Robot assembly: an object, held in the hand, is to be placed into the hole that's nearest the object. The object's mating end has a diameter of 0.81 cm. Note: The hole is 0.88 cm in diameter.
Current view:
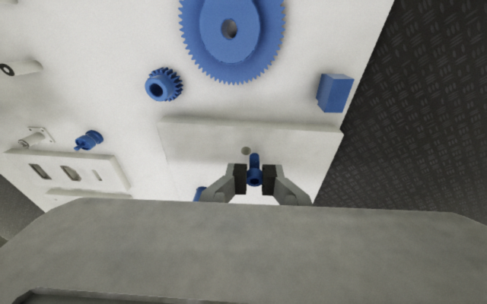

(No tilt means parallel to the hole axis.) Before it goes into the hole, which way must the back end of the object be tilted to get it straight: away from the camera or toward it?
The back end must be tilted 5° toward the camera.
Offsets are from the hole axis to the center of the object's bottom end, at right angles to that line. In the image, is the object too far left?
No
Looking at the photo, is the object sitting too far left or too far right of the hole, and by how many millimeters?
Too far right, 7.4 mm
